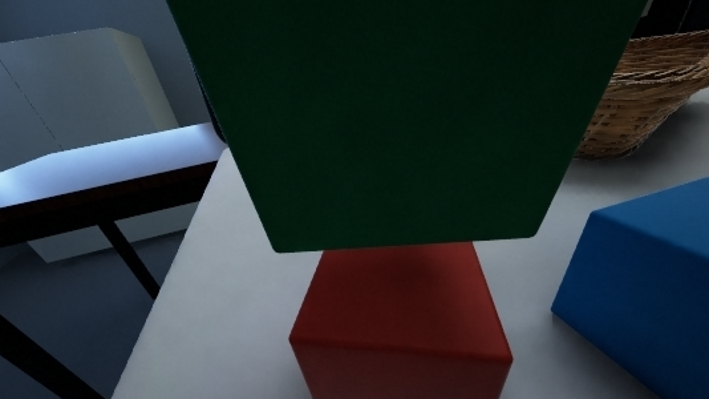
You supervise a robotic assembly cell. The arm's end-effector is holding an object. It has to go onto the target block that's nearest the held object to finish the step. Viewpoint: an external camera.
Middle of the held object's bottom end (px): (386, 183)
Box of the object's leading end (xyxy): [273, 134, 537, 257]
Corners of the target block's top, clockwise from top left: (330, 229), (469, 226), (518, 361), (284, 339)
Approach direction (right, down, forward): [0.15, 0.82, 0.55]
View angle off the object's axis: 58°
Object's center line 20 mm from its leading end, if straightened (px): (382, 97)
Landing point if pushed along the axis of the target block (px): (390, 260)
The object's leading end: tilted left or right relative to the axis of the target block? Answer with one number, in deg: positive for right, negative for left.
-1
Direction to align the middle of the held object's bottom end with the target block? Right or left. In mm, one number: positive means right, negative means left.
1
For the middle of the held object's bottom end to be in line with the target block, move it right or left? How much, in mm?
1 mm right
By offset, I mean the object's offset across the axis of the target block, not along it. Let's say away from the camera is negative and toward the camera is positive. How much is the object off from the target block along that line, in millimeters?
-6 mm
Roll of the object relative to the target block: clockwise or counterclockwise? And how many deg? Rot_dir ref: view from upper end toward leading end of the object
7° counterclockwise
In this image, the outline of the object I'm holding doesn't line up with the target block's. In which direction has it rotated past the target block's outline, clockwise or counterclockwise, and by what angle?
Counterclockwise, 7°.
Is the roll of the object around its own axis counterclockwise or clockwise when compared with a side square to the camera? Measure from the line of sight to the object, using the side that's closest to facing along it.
Counterclockwise
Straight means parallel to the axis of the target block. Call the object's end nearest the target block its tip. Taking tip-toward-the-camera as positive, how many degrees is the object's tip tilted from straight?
-9 degrees
